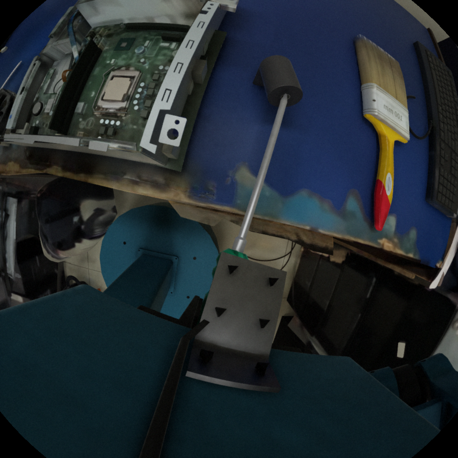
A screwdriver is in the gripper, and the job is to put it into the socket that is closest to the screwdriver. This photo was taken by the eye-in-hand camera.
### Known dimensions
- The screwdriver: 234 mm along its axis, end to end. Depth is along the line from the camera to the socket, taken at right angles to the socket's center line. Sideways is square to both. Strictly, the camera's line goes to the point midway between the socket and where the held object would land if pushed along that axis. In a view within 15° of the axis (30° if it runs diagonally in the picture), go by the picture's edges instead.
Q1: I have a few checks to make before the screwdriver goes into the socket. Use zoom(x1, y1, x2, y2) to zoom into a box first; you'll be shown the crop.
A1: zoom(230, 50, 330, 150)
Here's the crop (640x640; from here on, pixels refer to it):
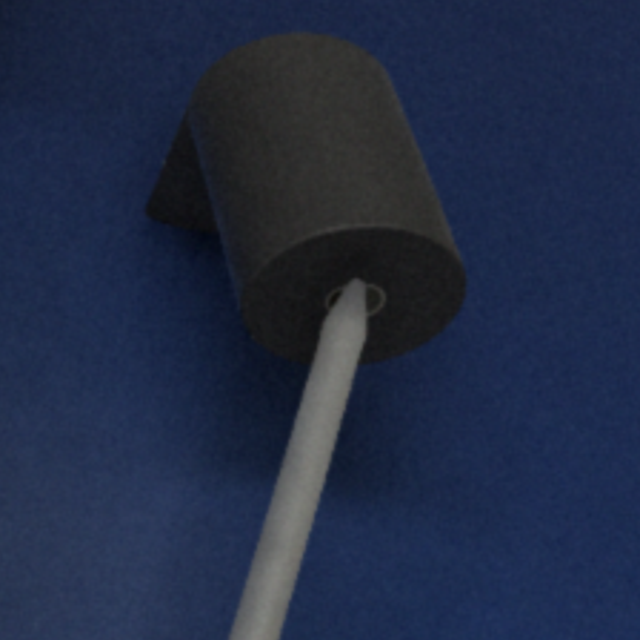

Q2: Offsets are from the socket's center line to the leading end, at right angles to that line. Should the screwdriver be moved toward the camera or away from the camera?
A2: away from the camera

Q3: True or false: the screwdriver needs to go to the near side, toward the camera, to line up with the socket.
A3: False

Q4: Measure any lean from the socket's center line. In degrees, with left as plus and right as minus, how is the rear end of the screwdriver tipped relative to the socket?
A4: +22°

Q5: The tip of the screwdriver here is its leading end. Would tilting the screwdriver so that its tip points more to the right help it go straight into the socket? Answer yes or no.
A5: no
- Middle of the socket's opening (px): [355, 301]
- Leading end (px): [358, 282]
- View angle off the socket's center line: 52°
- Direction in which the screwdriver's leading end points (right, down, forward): [0.32, -0.94, 0.06]
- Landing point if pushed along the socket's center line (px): [354, 270]
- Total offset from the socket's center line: 7.8 mm
